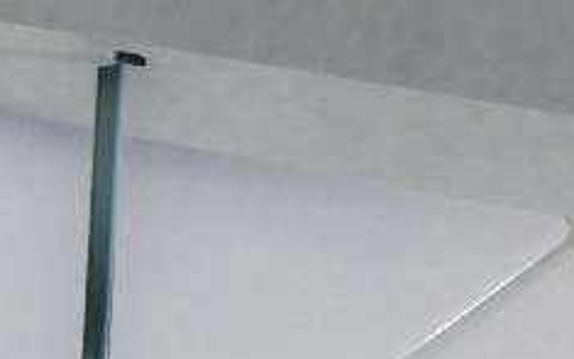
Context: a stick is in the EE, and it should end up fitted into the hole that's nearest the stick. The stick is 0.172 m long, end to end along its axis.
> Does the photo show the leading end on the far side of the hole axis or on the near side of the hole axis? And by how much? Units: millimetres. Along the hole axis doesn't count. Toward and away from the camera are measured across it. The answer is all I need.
2 mm to the far side

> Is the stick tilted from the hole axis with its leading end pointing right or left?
left

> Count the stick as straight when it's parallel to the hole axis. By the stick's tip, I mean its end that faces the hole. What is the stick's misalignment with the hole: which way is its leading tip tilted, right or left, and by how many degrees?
Left, 13 degrees

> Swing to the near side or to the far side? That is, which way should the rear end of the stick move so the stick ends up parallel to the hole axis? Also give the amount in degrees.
13° to the far side

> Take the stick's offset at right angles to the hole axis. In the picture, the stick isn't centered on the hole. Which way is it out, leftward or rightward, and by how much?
Leftward, 2 mm

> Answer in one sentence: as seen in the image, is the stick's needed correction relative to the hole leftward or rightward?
Its needed correction is rightward.
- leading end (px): (111, 69)
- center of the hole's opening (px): (126, 58)
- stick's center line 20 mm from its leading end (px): (104, 207)
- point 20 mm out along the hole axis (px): (86, 204)
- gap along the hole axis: 1 mm
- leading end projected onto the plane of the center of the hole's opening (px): (114, 60)
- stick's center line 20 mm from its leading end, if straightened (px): (72, 212)
